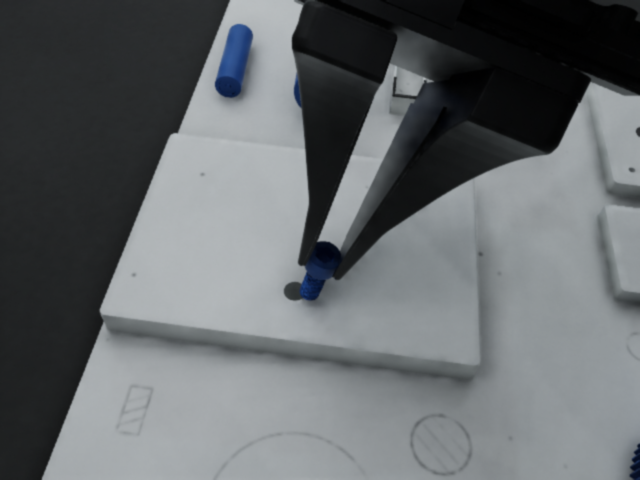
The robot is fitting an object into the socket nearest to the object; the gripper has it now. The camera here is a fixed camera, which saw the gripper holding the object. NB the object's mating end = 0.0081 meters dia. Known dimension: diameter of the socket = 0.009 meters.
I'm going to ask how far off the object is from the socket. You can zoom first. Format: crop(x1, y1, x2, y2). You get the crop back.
crop(260, 230, 360, 330)
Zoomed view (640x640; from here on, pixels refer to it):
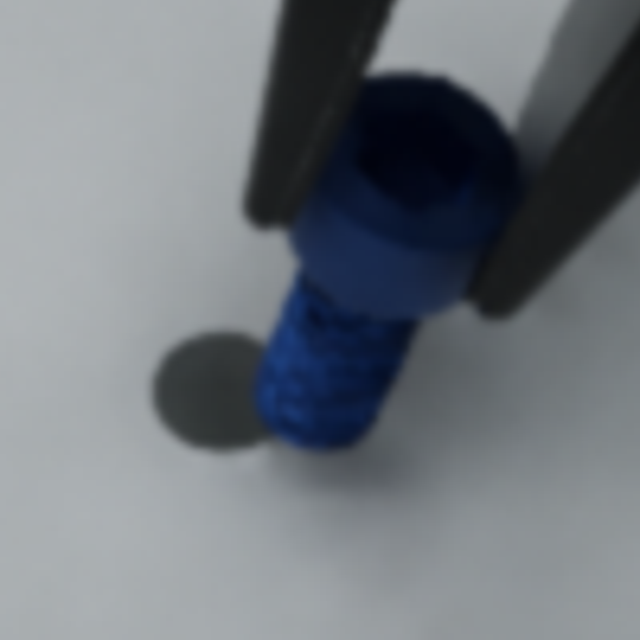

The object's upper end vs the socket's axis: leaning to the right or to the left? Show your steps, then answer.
Bottom at (314, 400)
20 mm back along its center line: (386, 233)
If it were straight, that would be at (325, 218)
The difference has a component of 61.3 px to the right
At about 16.85 px/mm, that's 61.3 / 16.85 = 3.6 mm
Its upper end leans asin(3.6 / 20) = 10° that way, so its bottom points to the left
Final answer: Right

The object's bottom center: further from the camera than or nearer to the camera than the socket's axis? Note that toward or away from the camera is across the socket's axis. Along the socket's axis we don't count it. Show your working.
Bottom at (314, 400), socket at (223, 390)
Gap along the axis ≈ 2.6 mm
Pushed straight in, it lands at (313, 423)
Its miss has a component of 29.2 px nearer to the camera
Scale that way ≈ 13.21 px/mm
Offset = 29.2 / 13.21 = 2.2 mm
Final answer: Nearer

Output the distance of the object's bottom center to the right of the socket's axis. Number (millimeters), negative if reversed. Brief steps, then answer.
Bottom at (314, 400), socket at (223, 390)
Gap along the axis ≈ 2.6 mm
Pushed straight in, it lands at (313, 423)
Its miss has a component of 91.1 px to the right
Scale that way ≈ 15.62 px/mm
Offset = 91.1 / 15.62 = 5.8 mm
Final answer: 5.8

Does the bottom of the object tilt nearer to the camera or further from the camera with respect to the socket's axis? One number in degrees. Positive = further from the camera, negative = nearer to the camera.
2

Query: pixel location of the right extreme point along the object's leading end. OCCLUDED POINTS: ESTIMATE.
(377, 409)

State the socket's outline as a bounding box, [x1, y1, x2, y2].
[153, 332, 294, 450]

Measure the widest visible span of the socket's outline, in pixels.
140

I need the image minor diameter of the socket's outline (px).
118

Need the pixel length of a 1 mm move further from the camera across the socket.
13.1

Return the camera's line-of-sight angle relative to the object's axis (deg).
33

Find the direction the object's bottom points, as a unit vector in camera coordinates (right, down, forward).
[-0.23, 0.56, 0.79]

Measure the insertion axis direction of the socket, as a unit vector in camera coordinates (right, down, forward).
[-0.05, 0.61, 0.79]

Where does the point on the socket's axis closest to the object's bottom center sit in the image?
(224, 367)
